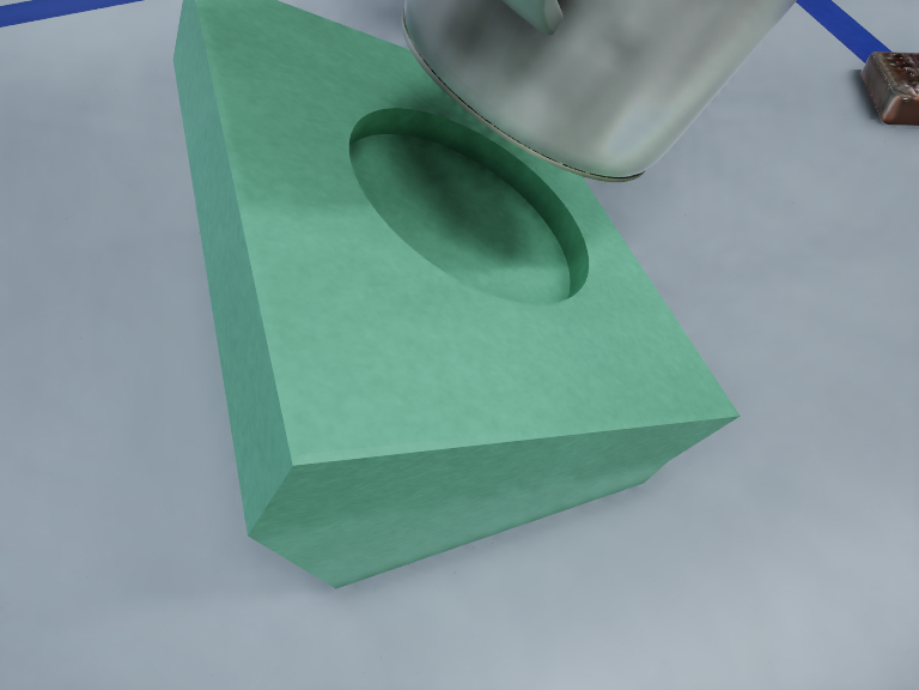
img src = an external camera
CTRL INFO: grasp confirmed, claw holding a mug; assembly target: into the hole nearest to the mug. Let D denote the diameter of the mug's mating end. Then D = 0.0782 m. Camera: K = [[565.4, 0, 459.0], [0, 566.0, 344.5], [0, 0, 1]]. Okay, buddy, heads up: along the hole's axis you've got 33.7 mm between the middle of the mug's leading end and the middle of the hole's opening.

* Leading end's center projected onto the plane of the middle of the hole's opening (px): [469, 186]
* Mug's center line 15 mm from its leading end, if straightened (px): [564, 36]
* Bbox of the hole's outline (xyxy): [349, 108, 589, 303]
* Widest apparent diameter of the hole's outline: 278 px
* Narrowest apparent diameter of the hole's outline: 135 px

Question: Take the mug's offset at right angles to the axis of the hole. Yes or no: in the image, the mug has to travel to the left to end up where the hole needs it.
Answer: No

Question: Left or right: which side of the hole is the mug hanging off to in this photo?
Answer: left
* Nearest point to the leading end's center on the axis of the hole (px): [543, 102]
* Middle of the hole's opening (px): [479, 198]
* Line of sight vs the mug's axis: 73°

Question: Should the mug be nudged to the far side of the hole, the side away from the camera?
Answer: No
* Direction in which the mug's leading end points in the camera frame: [-0.45, 0.60, 0.66]
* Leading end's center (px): [531, 89]
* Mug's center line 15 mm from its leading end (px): [562, 35]
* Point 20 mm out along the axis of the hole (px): [515, 144]
